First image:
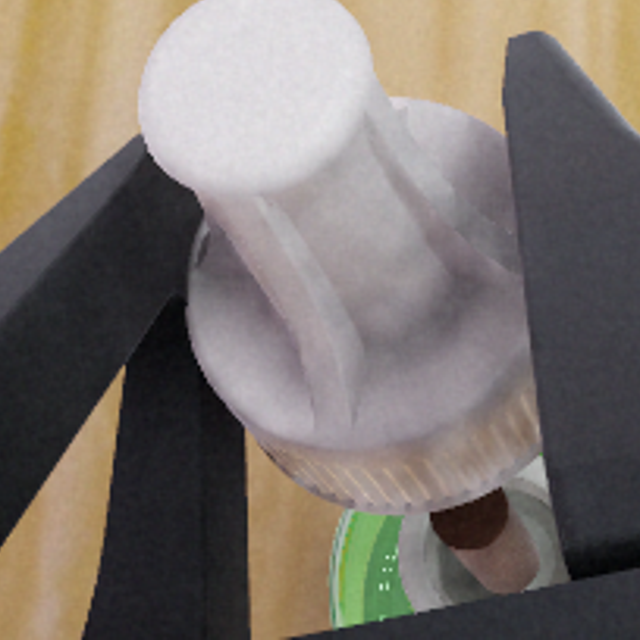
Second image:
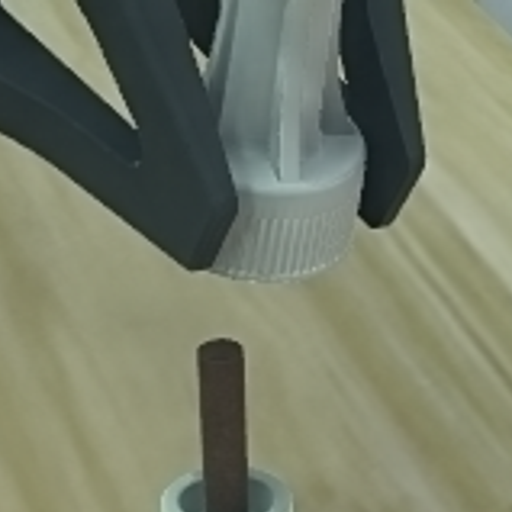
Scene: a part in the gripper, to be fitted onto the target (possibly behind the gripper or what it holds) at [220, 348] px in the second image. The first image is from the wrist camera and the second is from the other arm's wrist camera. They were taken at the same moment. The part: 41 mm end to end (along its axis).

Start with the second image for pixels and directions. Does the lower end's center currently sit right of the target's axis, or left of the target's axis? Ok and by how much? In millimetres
right, 5.1 mm

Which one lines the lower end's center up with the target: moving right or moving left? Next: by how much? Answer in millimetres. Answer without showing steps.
left, 5.1 mm

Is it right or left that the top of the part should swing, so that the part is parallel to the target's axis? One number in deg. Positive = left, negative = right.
9

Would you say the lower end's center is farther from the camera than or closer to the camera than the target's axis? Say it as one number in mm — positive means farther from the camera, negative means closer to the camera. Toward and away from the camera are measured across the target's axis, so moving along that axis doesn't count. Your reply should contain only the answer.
-8.7

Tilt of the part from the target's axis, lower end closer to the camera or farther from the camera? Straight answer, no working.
farther

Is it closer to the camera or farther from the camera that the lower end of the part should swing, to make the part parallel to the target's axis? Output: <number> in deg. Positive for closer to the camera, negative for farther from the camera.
6
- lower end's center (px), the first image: (410, 334)
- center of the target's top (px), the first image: (468, 508)
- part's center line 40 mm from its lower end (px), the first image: (250, 81)
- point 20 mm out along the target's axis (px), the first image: (437, 468)
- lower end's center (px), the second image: (251, 224)
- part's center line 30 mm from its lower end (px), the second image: (279, 19)
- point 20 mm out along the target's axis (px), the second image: (215, 222)
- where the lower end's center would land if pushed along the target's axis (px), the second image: (255, 375)
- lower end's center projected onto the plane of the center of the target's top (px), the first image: (449, 398)
